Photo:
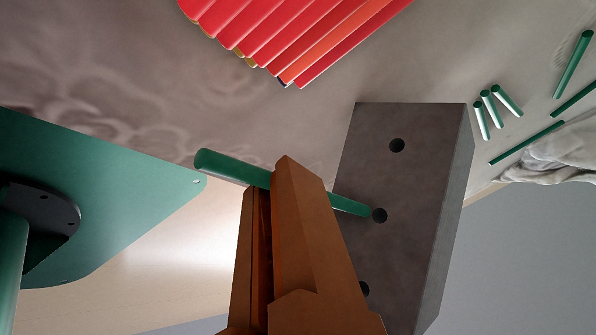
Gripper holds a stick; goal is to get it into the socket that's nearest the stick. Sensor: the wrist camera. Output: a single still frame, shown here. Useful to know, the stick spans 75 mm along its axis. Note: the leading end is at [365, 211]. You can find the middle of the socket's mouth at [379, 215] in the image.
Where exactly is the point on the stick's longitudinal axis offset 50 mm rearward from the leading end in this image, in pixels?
[281, 184]
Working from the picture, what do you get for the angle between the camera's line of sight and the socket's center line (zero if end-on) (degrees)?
19°
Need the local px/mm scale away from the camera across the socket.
2.5
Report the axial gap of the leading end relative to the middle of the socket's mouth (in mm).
0.6 mm
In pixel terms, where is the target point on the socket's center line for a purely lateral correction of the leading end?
[379, 215]
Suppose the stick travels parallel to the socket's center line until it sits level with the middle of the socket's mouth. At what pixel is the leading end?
[365, 211]
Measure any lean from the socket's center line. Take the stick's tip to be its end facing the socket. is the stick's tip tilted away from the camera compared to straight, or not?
no
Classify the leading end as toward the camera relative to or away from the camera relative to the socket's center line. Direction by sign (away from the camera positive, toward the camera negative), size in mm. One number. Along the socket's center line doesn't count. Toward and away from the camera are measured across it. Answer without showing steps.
5.9
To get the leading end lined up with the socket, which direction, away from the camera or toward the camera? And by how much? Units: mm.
Toward, 5.9 mm
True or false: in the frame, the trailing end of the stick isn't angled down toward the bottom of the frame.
True
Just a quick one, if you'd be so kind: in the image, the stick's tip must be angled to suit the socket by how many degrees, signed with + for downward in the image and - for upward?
-2°
